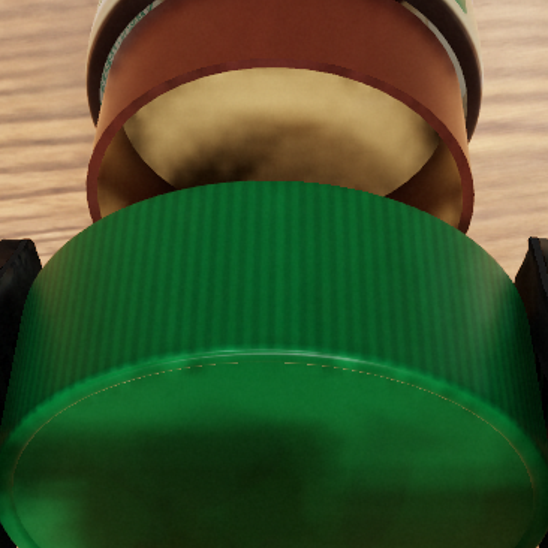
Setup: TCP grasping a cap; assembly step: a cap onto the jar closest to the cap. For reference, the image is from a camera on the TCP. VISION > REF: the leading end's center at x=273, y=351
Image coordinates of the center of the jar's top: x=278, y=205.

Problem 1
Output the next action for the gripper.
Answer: It's lined up and straight, so slide it straight on.
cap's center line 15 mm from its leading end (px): x=272, y=454
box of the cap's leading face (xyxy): [21, 179, 529, 482]
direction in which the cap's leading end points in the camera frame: [0.03, -0.63, 0.77]
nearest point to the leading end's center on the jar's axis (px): x=273, y=351
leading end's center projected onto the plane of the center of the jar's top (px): x=279, y=205
